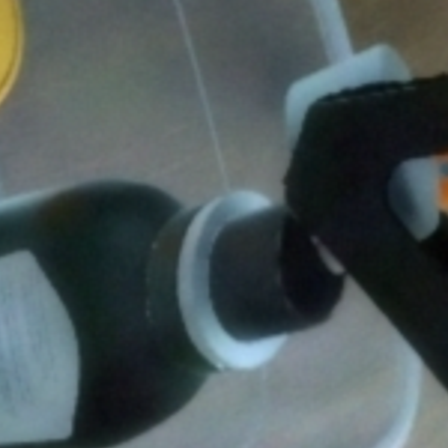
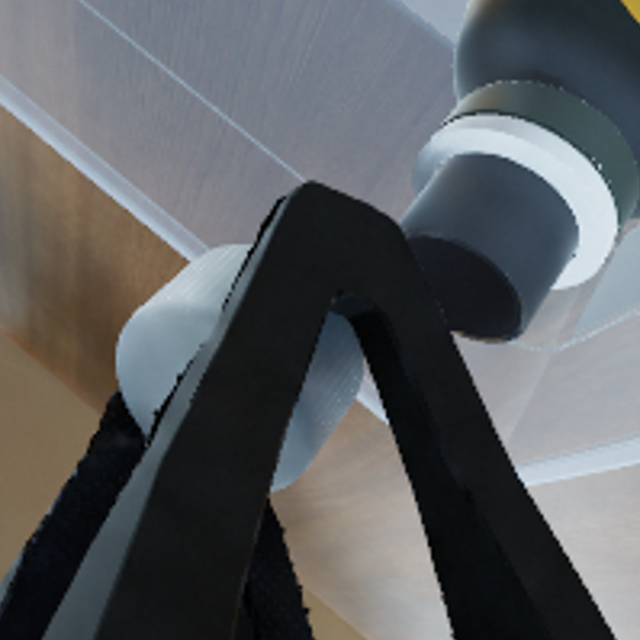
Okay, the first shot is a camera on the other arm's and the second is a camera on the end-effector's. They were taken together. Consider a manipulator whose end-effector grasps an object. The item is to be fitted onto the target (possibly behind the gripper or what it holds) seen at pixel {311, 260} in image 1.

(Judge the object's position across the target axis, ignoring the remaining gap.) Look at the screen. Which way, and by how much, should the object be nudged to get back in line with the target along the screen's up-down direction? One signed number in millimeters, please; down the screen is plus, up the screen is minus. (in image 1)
+12.4 mm
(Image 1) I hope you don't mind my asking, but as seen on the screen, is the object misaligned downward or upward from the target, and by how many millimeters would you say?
Upward, 12.4 mm
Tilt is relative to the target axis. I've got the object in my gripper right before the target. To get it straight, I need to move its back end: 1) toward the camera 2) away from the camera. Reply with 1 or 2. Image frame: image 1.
1
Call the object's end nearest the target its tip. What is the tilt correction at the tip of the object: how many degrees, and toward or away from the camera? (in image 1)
23° away from the camera
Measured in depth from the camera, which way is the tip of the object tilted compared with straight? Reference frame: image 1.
Toward the camera
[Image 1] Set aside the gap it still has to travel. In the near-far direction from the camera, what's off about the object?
It's too near the camera.
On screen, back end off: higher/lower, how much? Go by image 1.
Higher, 5°
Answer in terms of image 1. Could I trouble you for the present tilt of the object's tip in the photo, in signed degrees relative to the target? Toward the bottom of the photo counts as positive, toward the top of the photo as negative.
+5°
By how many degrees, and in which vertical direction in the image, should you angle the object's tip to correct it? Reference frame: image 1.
5° up
